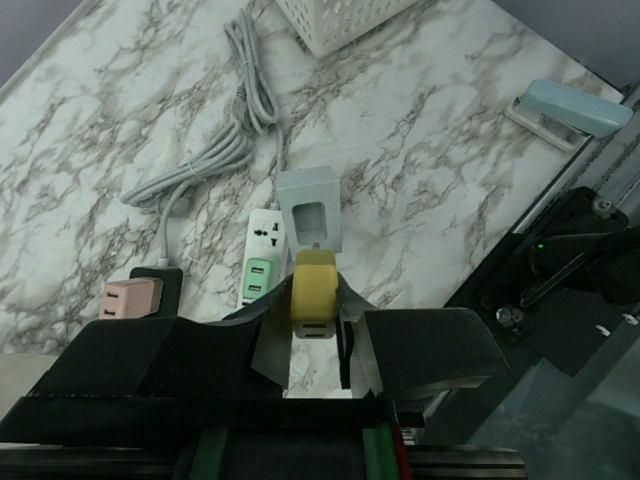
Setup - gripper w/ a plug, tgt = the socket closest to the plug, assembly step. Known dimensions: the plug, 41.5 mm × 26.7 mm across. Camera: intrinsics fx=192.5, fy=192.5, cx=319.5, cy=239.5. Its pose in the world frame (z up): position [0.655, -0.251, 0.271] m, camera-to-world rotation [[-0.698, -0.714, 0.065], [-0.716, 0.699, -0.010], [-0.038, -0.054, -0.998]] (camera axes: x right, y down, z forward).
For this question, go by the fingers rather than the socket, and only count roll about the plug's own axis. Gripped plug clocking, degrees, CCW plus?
-6.3°

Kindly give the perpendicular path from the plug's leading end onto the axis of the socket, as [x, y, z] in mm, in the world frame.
[0.0, 0.0, 0.0]

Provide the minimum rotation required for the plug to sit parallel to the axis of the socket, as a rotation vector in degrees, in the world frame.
[13, 6, 7]

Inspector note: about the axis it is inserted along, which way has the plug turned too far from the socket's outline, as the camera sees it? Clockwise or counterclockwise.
clockwise

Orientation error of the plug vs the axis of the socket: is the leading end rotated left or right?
Right

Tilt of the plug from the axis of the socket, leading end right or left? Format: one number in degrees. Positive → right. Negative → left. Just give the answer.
10.3

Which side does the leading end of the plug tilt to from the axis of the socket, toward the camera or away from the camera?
Toward

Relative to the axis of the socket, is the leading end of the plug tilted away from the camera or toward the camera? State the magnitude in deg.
Toward, 12.2°

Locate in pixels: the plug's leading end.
(315, 247)

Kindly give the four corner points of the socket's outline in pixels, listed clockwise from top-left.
(290, 205), (324, 200), (327, 241), (298, 246)

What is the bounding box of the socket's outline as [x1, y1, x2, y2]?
[290, 200, 327, 246]

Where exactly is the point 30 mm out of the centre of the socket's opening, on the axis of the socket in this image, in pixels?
(314, 243)

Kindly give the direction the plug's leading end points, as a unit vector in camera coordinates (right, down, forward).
[-0.01, -0.75, 0.66]

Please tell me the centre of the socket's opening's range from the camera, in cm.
18.2 cm

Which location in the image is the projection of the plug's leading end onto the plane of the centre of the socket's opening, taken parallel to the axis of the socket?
(310, 225)

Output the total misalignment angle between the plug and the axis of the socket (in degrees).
16.0°
